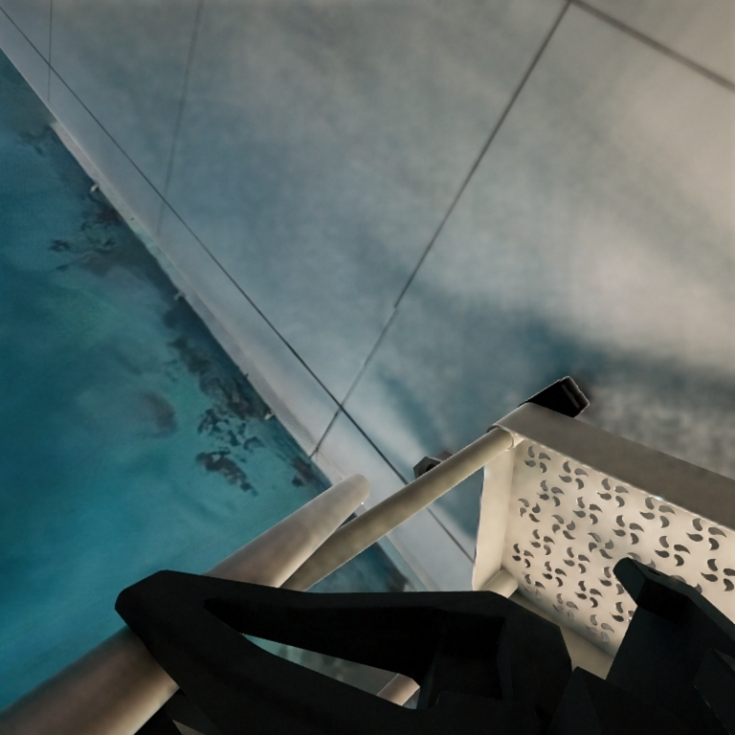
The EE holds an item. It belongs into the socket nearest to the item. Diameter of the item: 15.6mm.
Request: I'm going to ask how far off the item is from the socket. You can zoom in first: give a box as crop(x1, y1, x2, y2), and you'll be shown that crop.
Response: crop(270, 390, 470, 590)
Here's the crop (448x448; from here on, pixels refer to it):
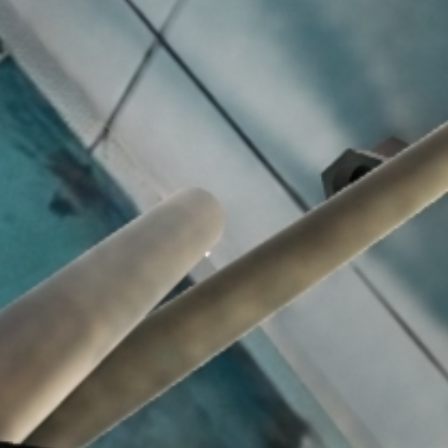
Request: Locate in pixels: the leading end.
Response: [193, 219]
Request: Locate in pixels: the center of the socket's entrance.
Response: [355, 185]
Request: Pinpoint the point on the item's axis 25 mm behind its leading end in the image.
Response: [168, 240]
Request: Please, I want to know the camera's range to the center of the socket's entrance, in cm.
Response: 43.7 cm
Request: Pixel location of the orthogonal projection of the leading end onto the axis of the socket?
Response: [230, 192]
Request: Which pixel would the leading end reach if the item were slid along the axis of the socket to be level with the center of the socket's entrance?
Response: [331, 203]
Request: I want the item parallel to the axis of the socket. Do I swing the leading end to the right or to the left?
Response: Right
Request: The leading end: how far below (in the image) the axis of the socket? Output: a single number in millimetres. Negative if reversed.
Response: 6.4
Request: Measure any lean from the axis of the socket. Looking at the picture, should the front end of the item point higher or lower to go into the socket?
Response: lower
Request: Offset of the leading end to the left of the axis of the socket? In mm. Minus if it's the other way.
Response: 9.3
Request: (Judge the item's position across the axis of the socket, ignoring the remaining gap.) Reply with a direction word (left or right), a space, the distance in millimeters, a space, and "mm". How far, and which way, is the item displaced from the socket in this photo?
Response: left 9.3 mm
